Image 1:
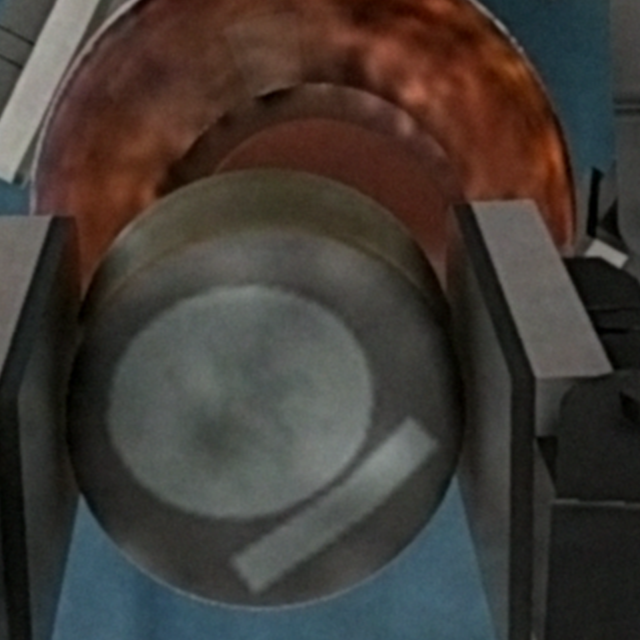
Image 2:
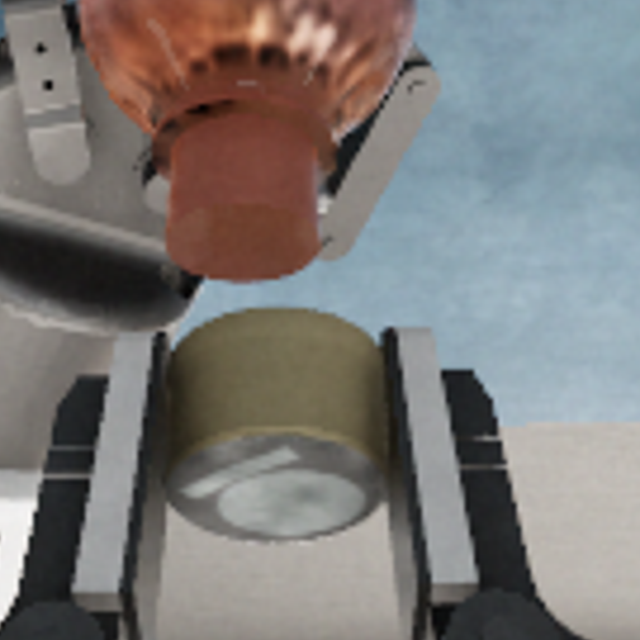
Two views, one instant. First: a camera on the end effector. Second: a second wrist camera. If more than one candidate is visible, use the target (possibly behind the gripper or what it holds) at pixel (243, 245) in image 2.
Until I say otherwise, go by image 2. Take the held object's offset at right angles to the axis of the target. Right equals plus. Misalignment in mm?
5.4 mm
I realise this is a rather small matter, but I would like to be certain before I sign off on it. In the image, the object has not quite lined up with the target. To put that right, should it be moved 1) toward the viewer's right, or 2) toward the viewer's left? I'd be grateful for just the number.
2
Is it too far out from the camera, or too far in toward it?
Too far in toward the camera, 5.7 mm.
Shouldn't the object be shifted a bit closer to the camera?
No
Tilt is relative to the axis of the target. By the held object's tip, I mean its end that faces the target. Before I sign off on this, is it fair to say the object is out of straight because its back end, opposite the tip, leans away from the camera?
No
